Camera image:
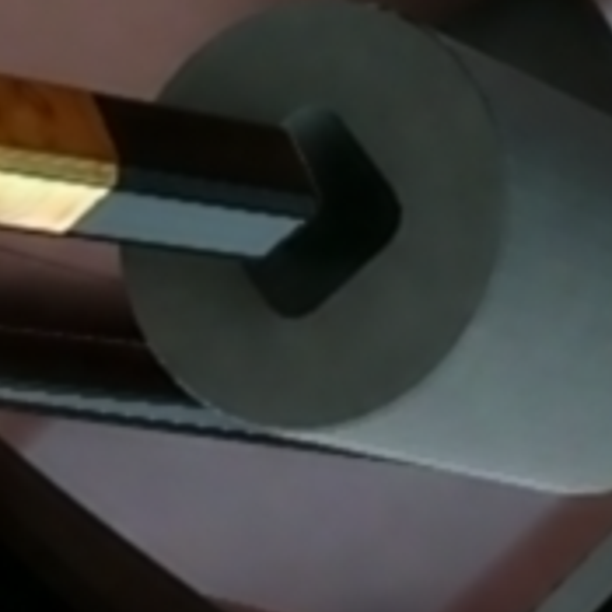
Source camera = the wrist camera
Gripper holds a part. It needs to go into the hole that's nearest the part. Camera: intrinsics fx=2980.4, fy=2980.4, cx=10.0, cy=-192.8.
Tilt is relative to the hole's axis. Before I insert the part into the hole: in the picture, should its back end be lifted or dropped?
Lifted
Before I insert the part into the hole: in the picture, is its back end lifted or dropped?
Dropped
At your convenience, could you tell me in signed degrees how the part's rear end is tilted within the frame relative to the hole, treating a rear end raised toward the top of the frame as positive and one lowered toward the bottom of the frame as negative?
-7°
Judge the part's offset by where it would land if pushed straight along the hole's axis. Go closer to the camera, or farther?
Farther.
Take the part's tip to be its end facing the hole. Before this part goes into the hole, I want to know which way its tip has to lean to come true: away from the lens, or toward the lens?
Away from the lens
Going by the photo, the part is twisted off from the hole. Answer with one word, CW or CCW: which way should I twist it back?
CCW
